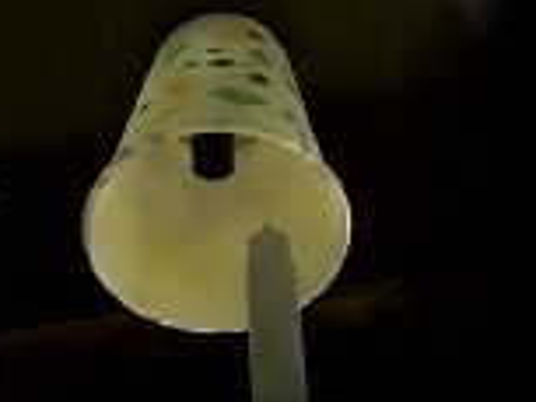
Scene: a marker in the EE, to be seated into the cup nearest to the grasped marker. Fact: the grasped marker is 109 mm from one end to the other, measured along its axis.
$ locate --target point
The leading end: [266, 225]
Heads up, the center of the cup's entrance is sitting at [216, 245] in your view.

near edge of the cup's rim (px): [209, 132]
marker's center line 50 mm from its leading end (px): [276, 366]
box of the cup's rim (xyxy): [92, 134, 342, 326]
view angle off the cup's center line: 41°
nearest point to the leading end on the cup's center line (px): [216, 246]
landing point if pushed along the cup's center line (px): [266, 225]

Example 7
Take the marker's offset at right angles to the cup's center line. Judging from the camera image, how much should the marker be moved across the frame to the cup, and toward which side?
16.7 mm toward the left

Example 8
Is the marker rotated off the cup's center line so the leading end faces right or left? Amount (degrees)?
left, 1°

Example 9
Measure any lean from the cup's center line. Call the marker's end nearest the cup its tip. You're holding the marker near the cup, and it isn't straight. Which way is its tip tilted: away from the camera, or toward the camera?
toward

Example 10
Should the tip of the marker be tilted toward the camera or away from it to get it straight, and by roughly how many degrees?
Away from the camera, 14°

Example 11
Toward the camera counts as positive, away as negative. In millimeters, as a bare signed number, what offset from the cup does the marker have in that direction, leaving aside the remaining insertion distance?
7.7

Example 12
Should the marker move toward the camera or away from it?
away
